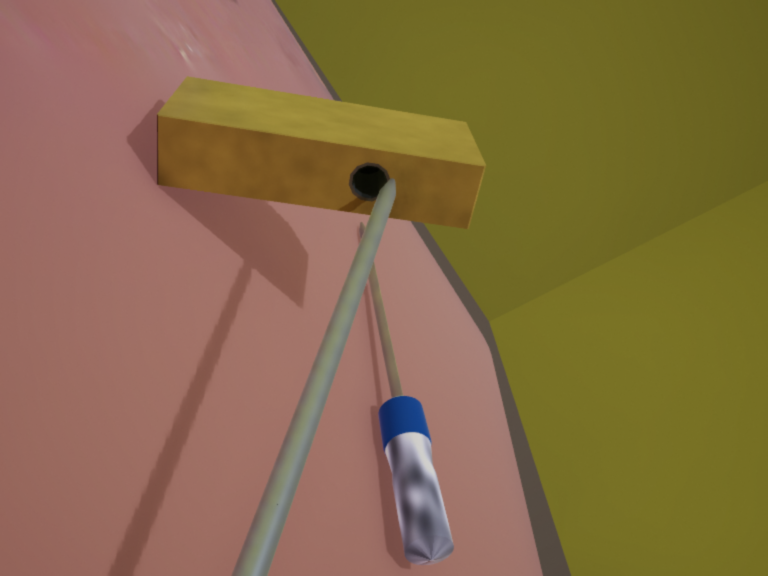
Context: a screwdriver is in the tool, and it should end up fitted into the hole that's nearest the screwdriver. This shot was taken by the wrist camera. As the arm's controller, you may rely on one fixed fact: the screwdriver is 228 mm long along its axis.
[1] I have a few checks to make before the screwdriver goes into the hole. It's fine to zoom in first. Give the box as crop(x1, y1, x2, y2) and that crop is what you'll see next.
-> crop(320, 90, 470, 240)
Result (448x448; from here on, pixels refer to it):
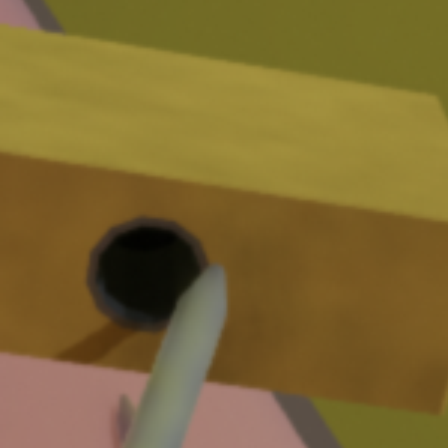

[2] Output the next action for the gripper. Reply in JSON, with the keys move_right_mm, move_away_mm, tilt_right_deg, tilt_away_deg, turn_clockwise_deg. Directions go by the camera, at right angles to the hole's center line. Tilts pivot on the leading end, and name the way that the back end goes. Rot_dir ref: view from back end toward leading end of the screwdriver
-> {"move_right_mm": -5.8, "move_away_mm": 0.7, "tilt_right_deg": 12, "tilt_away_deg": -2, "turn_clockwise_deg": 0}
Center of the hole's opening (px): (148, 275)
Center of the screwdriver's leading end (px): (215, 272)
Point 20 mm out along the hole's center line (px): (154, 377)
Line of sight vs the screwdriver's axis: 27.3°
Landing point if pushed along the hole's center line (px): (214, 261)
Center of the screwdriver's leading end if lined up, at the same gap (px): (149, 286)
